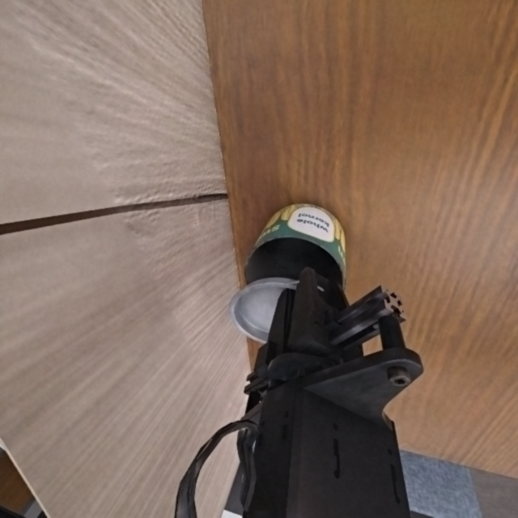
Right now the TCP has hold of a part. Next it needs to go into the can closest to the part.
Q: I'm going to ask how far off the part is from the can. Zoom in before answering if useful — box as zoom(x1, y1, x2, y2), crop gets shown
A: zoom(200, 210, 400, 410)
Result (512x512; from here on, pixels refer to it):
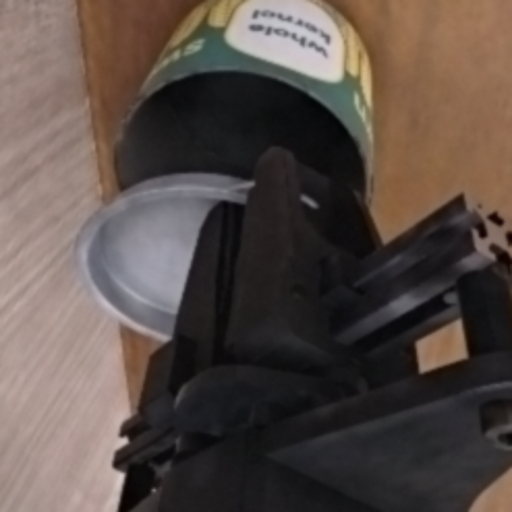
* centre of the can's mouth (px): (236,180)
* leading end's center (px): (209,253)
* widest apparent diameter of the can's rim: 248 px
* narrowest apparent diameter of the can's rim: 195 px
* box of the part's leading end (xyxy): [95, 172, 328, 318]
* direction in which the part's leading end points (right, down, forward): [0.16, -0.66, 0.74]
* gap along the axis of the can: 9.1 mm
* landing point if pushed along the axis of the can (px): (215,230)
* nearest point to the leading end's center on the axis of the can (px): (230,202)

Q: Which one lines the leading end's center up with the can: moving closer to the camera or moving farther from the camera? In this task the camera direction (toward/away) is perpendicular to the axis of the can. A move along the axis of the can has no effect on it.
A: closer

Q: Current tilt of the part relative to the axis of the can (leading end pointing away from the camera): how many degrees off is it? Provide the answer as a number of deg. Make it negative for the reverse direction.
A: -8

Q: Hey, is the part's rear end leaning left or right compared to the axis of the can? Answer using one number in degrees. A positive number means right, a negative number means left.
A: +7
